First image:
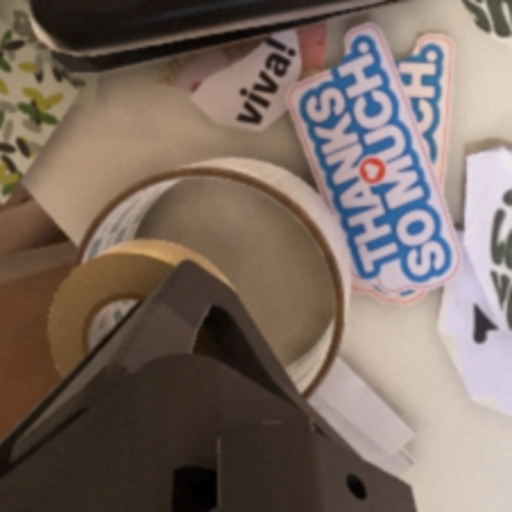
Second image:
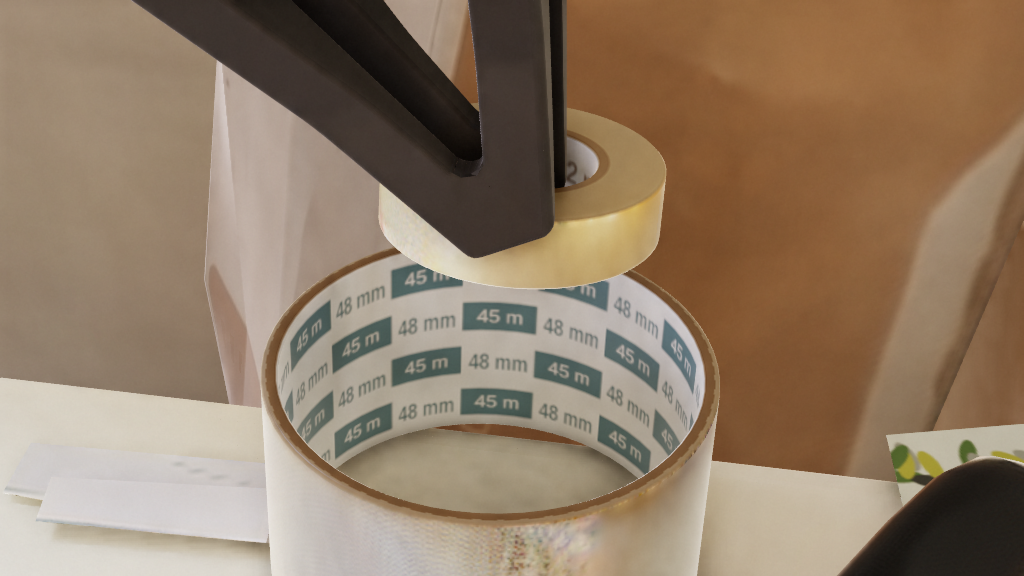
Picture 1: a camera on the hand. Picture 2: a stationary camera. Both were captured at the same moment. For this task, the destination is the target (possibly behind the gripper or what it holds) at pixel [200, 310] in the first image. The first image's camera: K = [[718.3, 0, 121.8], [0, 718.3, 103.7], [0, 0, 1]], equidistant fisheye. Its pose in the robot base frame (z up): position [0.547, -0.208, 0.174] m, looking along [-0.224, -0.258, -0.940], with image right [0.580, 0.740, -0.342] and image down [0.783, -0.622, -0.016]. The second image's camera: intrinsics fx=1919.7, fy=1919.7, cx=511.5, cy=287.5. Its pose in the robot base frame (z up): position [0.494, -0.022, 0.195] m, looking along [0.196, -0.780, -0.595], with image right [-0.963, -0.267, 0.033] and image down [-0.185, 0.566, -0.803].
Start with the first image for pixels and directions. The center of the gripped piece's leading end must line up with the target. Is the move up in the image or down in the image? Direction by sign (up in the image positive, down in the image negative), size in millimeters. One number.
-2.3

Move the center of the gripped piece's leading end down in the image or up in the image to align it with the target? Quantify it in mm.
Down, 2.3 mm

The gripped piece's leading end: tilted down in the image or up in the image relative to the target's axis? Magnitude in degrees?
Up, 6°

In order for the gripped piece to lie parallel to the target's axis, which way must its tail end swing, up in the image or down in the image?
Up

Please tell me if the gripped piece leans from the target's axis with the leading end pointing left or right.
Right

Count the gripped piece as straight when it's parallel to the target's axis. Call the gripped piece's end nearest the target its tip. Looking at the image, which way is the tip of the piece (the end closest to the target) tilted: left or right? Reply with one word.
right

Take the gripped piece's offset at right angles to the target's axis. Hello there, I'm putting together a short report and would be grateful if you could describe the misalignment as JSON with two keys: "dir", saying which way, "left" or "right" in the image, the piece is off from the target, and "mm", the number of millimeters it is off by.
{"dir": "left", "mm": 3.2}

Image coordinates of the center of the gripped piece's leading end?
(157, 331)

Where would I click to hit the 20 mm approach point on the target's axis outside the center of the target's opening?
(181, 329)

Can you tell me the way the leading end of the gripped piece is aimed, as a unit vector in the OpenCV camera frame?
[0.44, -0.08, 0.89]

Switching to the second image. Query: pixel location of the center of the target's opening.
(491, 365)

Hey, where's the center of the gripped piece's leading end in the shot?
(519, 223)

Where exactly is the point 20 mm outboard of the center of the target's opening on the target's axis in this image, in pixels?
(494, 274)

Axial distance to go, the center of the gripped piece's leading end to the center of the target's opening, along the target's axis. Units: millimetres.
30.6 mm

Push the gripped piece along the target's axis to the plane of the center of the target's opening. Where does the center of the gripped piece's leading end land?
(513, 365)

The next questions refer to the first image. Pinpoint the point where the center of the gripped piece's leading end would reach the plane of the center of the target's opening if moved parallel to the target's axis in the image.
(189, 301)

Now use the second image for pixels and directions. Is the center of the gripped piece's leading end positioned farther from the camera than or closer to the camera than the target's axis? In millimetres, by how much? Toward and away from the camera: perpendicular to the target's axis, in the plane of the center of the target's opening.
Farther, 0.1 mm

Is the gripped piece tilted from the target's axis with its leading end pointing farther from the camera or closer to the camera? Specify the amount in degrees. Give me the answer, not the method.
Closer, 8°

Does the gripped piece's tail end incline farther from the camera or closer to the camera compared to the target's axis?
Farther
